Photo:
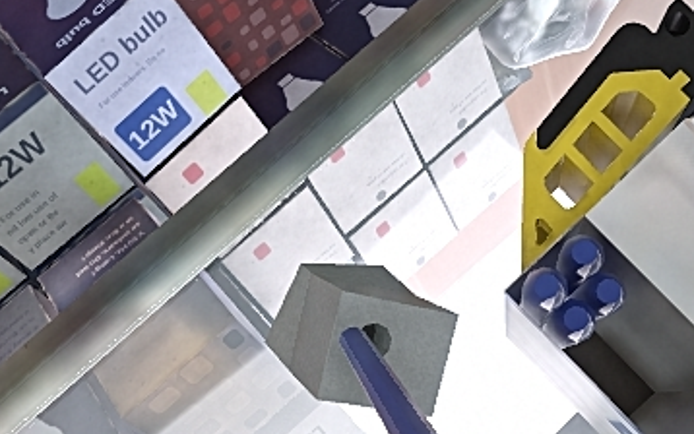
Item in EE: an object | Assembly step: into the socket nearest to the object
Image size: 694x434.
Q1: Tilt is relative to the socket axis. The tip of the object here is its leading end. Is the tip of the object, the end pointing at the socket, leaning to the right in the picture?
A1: Yes
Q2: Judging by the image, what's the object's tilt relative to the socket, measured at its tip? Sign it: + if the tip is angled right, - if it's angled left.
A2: 6°
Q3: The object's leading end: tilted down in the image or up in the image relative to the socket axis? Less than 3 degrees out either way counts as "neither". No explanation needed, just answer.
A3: Up
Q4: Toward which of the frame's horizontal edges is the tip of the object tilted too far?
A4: Toward the top edge
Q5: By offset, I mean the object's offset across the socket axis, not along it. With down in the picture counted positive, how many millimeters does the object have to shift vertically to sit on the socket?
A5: 2.2 mm
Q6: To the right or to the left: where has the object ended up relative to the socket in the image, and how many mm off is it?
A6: To the left, 7.6 mm
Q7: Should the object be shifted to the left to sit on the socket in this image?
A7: No
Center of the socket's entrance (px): (373, 341)
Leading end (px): (353, 340)
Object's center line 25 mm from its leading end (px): (373, 372)
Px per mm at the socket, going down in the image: 3.3
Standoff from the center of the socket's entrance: 4.4 mm
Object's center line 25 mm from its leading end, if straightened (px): (382, 361)
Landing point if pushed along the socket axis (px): (348, 336)
